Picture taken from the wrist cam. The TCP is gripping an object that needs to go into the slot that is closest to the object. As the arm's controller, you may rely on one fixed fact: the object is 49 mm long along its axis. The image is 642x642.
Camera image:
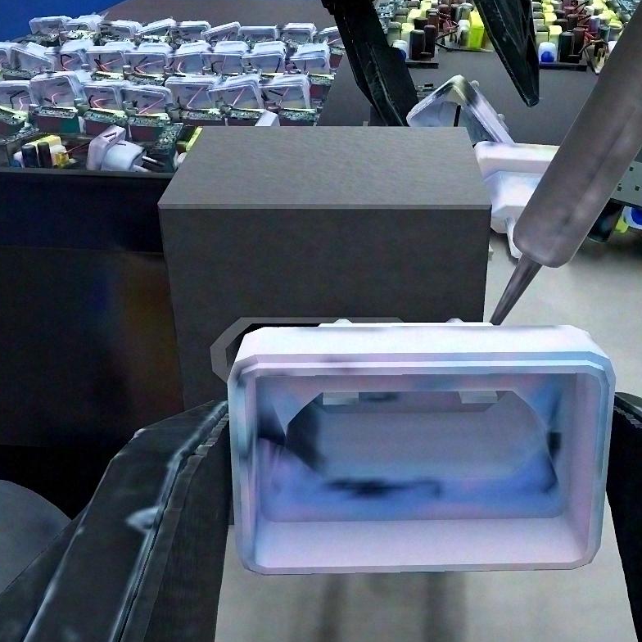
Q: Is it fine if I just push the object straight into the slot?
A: Not yet. Tilt the object's tail end 12 degrees away from the camera, pivoting on its leading end. Shift the object 13.9 mm left and 16.4 mm away from the camera. Then slide it straight in.
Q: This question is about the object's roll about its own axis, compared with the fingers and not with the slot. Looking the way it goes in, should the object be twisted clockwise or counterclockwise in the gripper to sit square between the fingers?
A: It should be twisted clockwise in the gripper.
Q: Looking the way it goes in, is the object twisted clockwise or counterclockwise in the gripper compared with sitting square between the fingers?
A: It's twisted counterclockwise in the gripper.
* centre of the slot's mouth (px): (320, 359)
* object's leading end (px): (398, 326)
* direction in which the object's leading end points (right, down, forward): [-0.04, -0.27, 0.96]
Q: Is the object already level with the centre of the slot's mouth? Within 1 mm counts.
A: no
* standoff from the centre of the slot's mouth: 13.6 mm
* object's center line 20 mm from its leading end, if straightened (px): (402, 397)
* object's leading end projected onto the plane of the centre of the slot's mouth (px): (396, 287)
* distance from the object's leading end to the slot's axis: 21.5 mm
